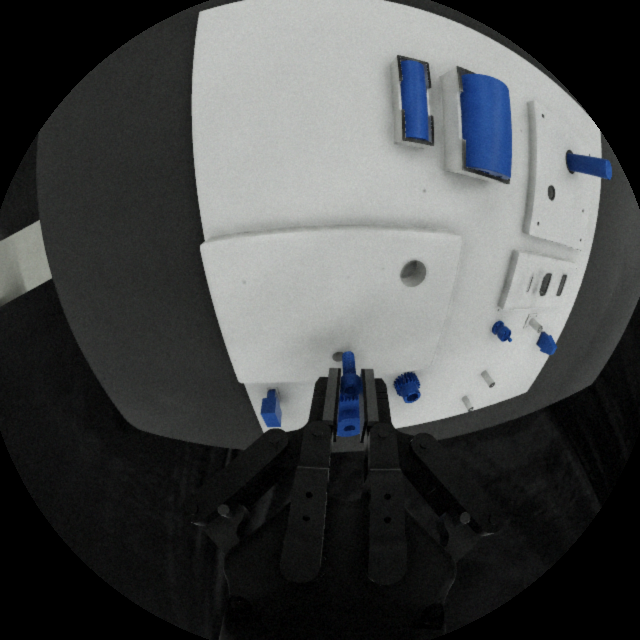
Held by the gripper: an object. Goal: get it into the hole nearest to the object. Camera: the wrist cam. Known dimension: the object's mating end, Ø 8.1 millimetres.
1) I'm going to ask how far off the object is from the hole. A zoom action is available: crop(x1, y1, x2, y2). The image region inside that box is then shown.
crop(310, 310, 410, 410)
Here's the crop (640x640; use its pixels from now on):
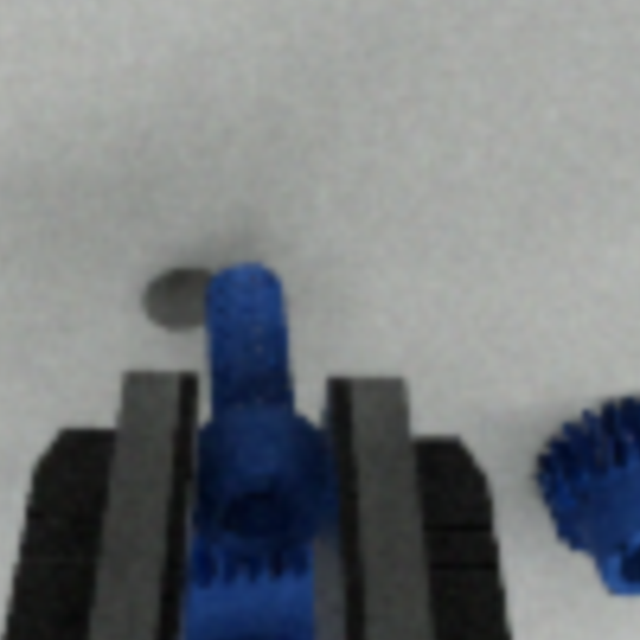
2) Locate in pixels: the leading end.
x=244, y=291
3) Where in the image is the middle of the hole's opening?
x=185, y=300
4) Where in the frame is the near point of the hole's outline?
x=178, y=268
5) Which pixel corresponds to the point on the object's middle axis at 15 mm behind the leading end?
x=252, y=402
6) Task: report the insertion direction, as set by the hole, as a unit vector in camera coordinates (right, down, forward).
[-0.06, -0.53, 0.84]
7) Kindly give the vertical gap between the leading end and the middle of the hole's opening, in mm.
3.8 mm
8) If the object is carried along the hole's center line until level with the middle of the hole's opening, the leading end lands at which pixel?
x=238, y=268
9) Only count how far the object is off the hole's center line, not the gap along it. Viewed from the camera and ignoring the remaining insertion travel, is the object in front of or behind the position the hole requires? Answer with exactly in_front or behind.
in_front
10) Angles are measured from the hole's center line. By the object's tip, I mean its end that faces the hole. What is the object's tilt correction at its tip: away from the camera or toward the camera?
The tip needs 3° away from the camera.
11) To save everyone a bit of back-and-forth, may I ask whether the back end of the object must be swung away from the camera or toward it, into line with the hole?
Toward
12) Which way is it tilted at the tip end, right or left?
right
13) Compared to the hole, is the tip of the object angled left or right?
Right.
